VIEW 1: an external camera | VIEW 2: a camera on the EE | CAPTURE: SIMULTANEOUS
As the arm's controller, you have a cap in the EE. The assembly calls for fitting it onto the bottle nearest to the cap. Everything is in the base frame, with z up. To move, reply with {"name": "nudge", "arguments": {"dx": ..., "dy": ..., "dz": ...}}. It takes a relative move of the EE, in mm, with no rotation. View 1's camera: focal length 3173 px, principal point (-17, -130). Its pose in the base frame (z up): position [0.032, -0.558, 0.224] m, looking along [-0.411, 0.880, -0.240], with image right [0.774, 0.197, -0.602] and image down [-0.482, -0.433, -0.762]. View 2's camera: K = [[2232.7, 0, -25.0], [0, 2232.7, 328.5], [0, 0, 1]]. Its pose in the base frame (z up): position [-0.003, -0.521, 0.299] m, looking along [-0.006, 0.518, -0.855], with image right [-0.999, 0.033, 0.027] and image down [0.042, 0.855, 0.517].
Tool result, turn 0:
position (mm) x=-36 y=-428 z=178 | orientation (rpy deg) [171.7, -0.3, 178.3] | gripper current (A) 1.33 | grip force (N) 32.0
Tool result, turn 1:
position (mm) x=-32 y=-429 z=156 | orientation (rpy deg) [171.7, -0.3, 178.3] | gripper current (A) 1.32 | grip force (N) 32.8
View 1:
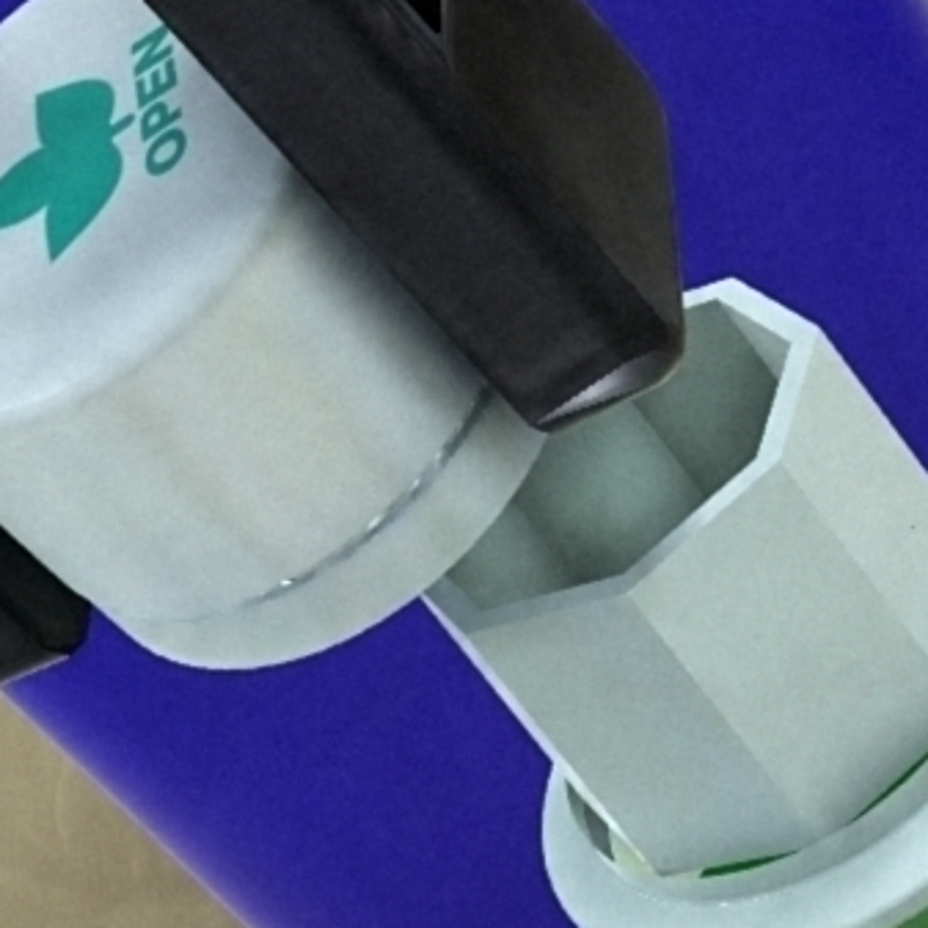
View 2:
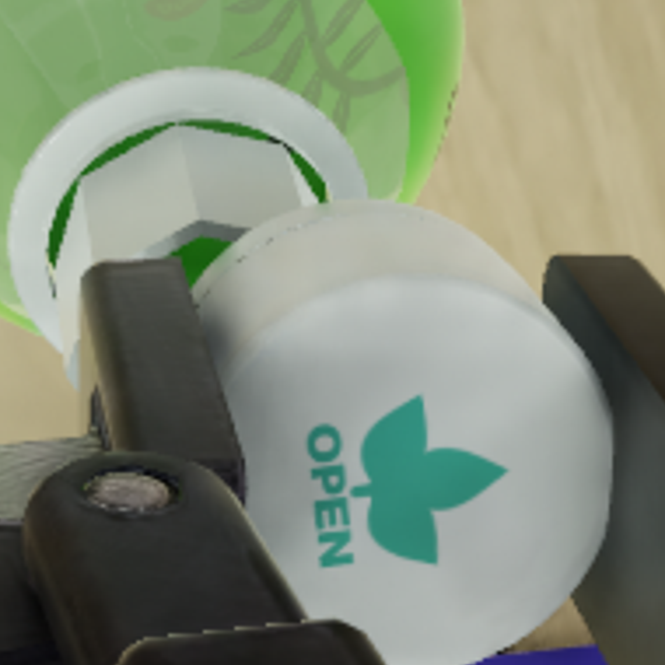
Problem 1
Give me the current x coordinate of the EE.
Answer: -32
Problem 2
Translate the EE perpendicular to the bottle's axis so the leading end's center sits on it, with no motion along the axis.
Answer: {"name": "nudge", "arguments": {"dx": 9, "dy": 3, "dz": 0}}
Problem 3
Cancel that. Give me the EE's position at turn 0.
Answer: x=-36 y=-428 z=178
